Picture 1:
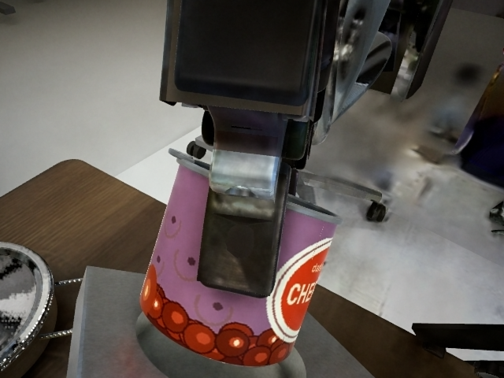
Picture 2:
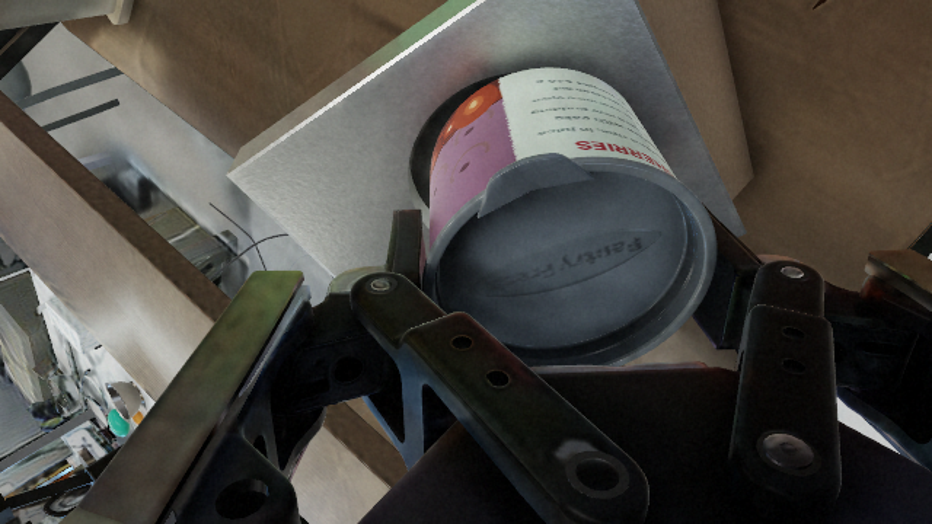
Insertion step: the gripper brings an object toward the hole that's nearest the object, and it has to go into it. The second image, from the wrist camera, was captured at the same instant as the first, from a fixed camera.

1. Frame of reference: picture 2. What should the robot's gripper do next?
Tilt the object's tail end 3° nearer to the camera, pivoting on its leading end. Move the object 6 mm to the left and 5 mm further from the camera. Then slide it straight in.
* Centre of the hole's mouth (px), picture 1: (223,340)
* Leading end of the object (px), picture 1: (215,317)
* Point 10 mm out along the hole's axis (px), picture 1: (231,316)
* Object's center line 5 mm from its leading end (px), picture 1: (220,305)
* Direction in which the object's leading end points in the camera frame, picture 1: [-0.35, 0.93, 0.06]
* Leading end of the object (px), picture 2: (535,167)
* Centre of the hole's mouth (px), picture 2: (515,176)
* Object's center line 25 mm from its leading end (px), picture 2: (549,218)
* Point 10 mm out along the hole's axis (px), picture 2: (518,194)
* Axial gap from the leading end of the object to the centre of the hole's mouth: 5 mm
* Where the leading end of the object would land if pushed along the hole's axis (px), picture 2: (533,159)
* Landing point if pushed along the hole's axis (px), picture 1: (212,328)

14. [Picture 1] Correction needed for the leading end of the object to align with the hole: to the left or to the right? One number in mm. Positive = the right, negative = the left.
5

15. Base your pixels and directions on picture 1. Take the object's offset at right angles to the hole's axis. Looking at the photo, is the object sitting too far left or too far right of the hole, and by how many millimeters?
Too far left, 5 mm
